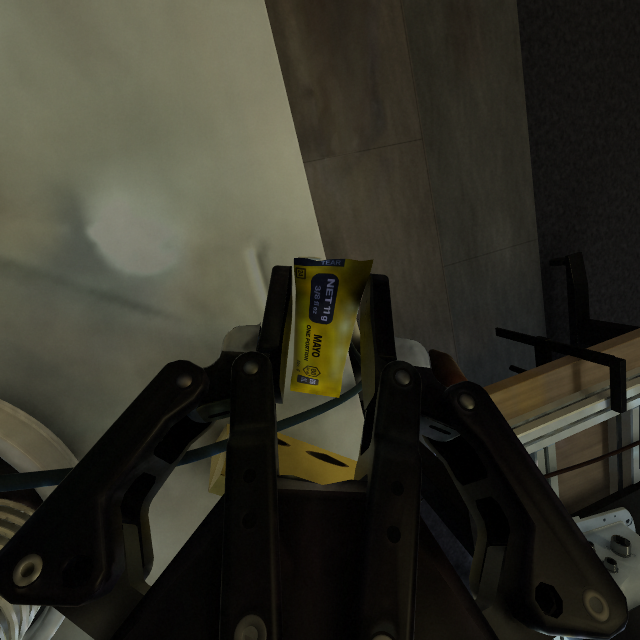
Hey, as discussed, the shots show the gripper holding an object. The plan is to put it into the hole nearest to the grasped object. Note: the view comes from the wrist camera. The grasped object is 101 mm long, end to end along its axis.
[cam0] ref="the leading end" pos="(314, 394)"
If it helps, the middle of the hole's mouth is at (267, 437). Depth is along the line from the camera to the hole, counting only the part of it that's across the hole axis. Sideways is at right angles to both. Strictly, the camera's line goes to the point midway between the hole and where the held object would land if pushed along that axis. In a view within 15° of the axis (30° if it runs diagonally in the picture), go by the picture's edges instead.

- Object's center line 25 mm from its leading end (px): (318, 370)
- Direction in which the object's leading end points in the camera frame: [-0.08, 0.67, 0.74]
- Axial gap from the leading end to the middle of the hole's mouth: 57 mm
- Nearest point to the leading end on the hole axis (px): (304, 389)
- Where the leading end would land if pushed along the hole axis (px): (276, 440)
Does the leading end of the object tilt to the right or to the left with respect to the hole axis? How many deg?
16 degrees right
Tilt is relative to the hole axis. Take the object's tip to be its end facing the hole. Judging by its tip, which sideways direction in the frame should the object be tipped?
Left
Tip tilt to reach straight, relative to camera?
19° toward the camera.
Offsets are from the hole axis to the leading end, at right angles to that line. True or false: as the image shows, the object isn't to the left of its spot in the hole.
True
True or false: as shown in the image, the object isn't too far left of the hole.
True
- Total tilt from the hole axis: 24 degrees
